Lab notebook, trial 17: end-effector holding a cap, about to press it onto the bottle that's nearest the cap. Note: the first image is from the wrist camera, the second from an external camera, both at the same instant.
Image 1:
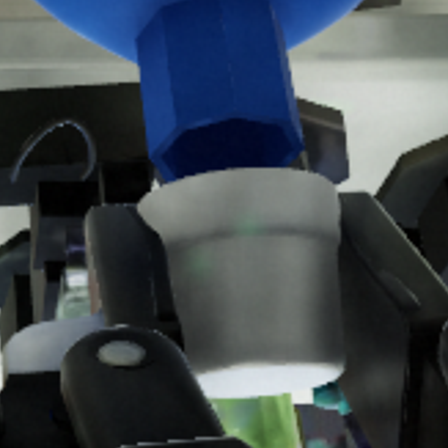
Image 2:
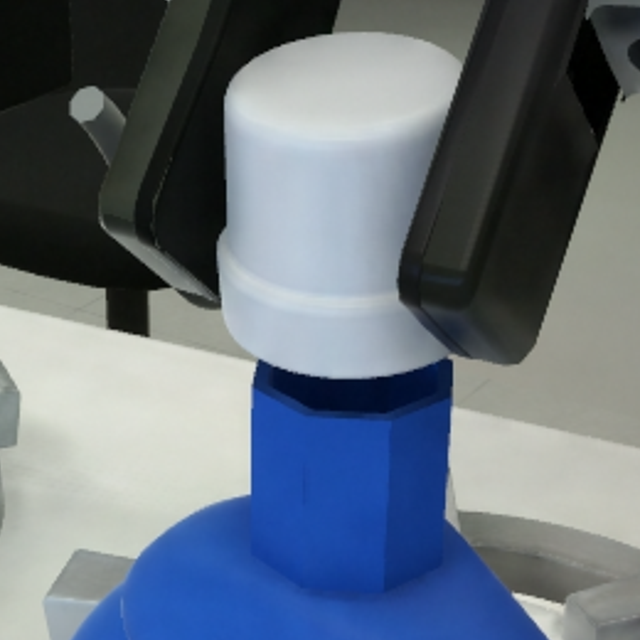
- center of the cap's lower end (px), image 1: (235, 201)
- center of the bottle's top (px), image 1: (227, 152)
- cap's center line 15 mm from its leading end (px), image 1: (248, 317)
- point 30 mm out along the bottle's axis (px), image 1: (259, 371)
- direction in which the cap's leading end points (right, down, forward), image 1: [-0.05, -0.93, 0.37]
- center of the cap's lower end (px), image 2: (357, 303)
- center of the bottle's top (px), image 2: (353, 373)
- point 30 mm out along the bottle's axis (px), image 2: (364, 67)
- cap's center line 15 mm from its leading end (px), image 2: (350, 161)
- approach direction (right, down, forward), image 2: [0.02, 0.89, 0.46]
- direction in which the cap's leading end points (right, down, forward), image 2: [0.10, 0.81, 0.58]
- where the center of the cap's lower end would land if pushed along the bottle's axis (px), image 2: (354, 372)
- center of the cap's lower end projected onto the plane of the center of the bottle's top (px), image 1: (227, 152)
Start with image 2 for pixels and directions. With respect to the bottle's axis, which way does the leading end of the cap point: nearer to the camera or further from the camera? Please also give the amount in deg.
9° further
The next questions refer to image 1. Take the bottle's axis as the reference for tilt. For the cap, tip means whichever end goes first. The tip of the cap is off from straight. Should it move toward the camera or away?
away
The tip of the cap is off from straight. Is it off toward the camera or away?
toward
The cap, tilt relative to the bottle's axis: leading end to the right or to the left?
right
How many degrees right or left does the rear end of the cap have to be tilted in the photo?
2° right.
